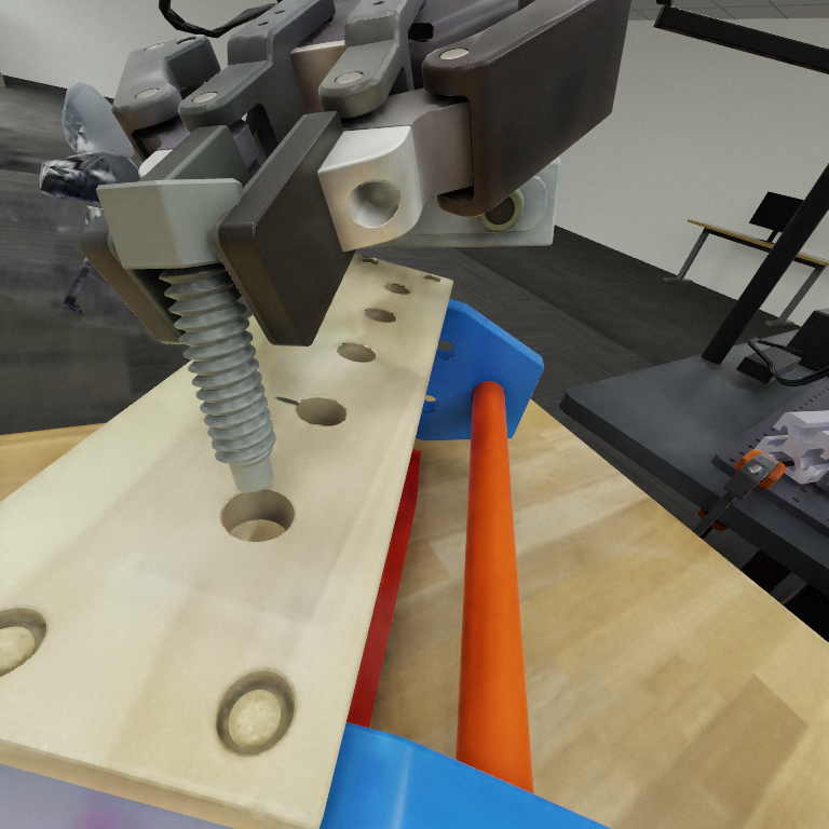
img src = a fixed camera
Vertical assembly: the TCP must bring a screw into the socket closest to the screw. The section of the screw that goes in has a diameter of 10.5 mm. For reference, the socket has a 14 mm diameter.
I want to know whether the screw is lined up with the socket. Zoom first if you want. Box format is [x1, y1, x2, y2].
[30, 250, 390, 610]
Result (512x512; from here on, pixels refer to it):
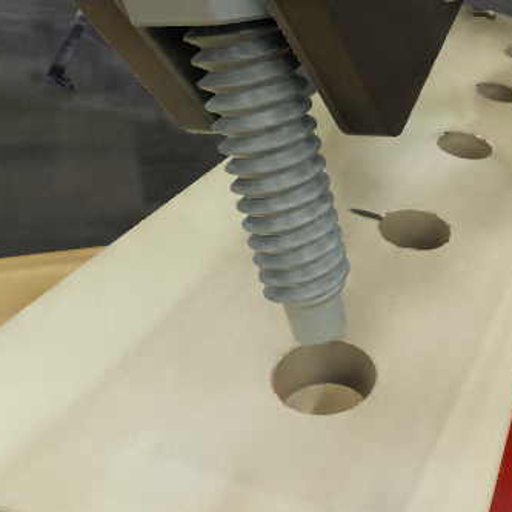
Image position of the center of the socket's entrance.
(326, 373)
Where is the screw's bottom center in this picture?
(321, 330)
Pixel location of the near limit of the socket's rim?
(324, 413)
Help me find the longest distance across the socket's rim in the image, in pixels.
104 px
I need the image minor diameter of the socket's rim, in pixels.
74 px
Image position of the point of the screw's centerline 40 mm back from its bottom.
(238, 25)
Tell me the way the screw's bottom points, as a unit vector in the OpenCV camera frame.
[0.06, 0.89, 0.45]
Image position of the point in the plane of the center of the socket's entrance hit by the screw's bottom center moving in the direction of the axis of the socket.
(320, 371)
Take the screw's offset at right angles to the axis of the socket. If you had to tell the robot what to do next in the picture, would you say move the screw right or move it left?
I'd say move it right.
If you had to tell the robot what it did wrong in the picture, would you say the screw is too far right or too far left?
I'd say it's too far left.
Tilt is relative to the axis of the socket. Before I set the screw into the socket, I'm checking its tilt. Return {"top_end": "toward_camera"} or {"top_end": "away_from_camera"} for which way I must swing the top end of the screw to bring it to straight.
{"top_end": "toward_camera"}
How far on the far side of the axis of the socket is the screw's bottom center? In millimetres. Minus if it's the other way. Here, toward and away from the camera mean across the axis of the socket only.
+0.5
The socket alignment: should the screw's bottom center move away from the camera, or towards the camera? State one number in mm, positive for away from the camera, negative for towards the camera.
-0.5
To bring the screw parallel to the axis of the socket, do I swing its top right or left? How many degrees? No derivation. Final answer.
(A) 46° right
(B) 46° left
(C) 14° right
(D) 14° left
C
